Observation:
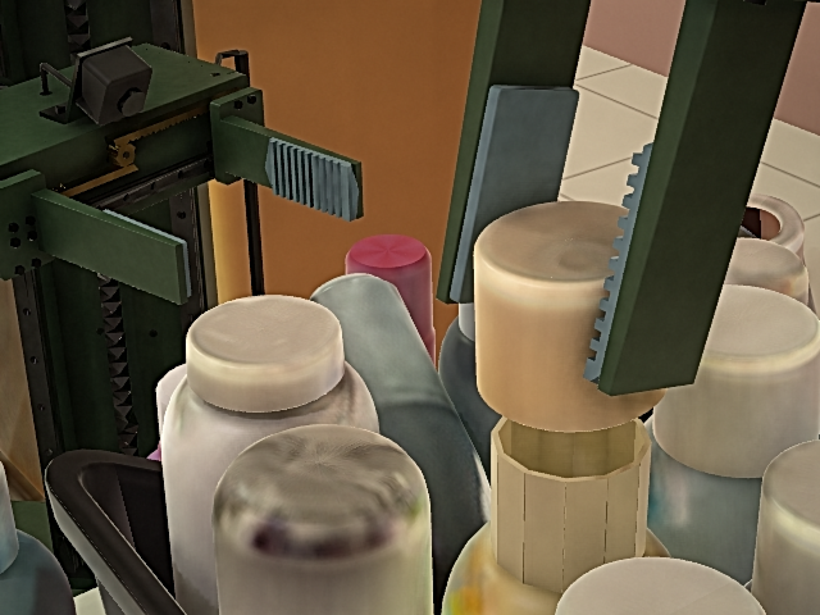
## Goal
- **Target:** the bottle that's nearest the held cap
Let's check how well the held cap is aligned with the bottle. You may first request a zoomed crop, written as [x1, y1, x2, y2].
[340, 120, 790, 570]
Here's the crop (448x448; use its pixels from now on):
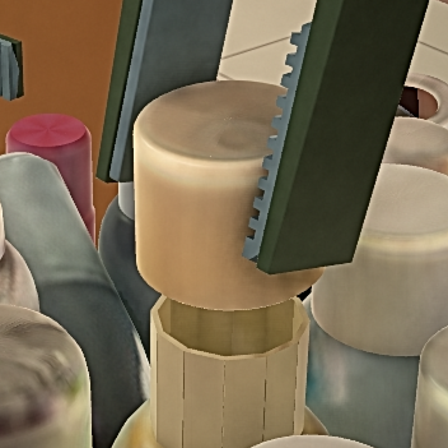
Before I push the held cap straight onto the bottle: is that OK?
Not yet. Tilt the held cap's upper end 3° to the right, pivoting on its leading end. Move the held cap 0.33 cm further from the camera. Then push it straight on.
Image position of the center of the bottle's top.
(230, 315)
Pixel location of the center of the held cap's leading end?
(231, 258)
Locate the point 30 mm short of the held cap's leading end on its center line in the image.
(228, 129)
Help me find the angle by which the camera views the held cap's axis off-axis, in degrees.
58°
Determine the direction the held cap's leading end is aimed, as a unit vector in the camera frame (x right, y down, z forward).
[0.07, 0.87, 0.49]
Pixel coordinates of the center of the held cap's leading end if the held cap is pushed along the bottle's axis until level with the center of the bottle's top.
(229, 323)
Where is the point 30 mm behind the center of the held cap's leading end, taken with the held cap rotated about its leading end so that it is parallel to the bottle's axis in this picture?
(235, 127)
